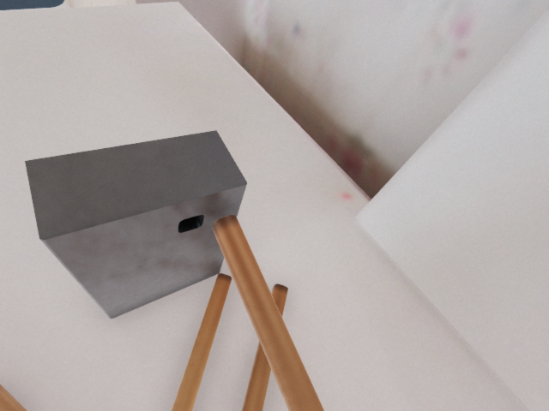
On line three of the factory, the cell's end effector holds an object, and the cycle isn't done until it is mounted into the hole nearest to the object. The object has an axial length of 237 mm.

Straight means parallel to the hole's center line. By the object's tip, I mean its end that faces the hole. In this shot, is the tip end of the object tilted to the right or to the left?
It's tilted to the right.
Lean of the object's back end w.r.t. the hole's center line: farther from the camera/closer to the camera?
Farther
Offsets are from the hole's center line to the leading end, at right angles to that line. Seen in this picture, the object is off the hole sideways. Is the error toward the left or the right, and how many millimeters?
Toward the right, 9.5 mm
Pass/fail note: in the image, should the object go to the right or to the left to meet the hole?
To the left
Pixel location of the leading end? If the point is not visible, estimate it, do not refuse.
[223, 220]
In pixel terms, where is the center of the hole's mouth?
[191, 223]
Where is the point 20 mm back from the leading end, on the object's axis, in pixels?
[248, 277]
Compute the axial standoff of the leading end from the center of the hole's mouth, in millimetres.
3.4
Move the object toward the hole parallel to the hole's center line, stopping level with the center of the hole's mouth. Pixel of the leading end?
[218, 211]
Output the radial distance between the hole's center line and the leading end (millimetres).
9.6
